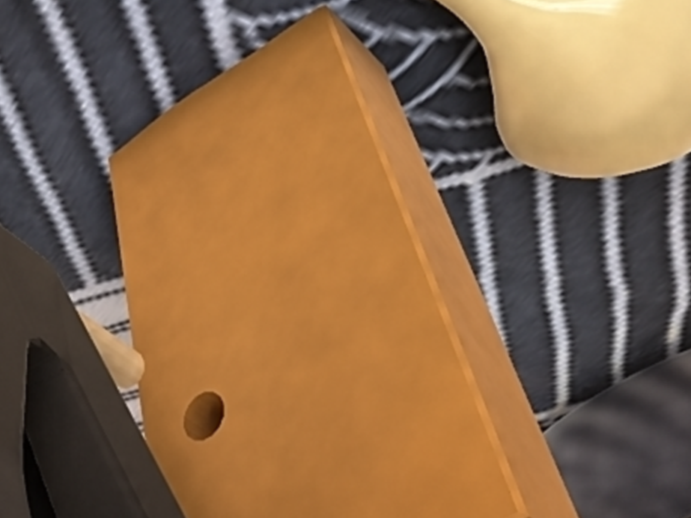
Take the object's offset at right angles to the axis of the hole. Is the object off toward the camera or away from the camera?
toward the camera
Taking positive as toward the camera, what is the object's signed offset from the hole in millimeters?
+1.8 mm
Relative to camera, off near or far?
Near
